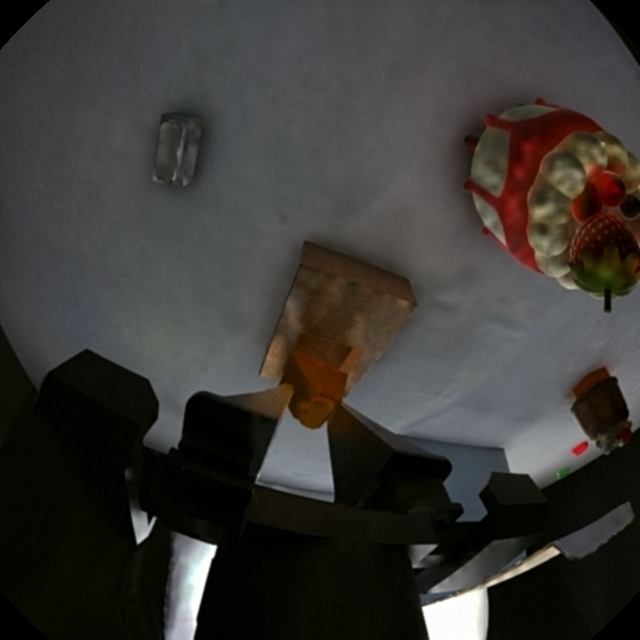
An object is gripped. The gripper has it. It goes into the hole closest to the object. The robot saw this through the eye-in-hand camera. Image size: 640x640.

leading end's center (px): (312, 379)
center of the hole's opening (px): (321, 362)
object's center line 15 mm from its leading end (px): (305, 399)
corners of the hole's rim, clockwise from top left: (300, 331), (365, 350), (338, 387), (281, 372)
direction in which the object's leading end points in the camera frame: [0.22, -0.57, 0.79]
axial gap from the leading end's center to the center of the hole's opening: 4 mm
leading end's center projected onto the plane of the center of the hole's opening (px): (312, 374)
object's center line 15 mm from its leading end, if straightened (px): (310, 401)
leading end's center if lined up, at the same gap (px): (321, 367)

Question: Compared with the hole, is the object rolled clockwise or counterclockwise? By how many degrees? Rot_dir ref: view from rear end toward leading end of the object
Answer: 1° clockwise

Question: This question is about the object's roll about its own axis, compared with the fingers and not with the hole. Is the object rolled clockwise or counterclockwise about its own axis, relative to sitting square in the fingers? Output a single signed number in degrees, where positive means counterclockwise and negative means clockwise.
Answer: -2

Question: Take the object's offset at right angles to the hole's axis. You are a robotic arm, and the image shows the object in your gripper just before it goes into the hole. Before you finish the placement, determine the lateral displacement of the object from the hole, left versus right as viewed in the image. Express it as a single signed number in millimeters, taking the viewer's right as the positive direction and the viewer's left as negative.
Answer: -5 mm

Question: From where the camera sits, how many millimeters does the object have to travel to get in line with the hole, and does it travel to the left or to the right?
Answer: 5 mm, to the right

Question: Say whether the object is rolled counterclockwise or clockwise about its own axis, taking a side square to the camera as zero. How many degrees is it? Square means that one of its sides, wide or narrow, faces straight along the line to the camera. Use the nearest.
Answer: 8° clockwise

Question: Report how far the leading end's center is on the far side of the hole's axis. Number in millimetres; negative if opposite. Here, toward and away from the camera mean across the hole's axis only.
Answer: 11

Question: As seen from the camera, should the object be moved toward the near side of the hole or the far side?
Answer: near

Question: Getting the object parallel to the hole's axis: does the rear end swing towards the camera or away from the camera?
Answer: away

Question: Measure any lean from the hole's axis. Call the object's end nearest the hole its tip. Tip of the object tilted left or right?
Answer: Right
